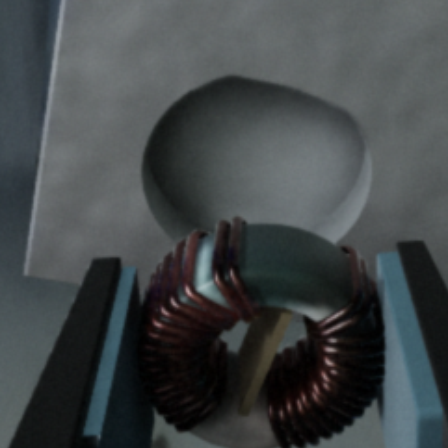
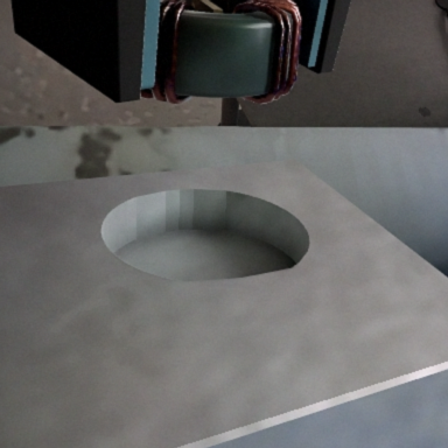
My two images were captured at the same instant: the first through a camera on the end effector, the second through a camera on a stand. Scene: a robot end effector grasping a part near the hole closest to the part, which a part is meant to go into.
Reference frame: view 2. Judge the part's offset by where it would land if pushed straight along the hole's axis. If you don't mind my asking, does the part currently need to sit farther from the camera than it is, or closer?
closer
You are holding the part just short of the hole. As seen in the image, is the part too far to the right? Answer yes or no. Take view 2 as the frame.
No
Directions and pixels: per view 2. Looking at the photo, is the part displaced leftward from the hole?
Yes
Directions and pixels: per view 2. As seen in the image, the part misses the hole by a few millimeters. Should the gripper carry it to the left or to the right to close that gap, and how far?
To the right, 3.6 mm
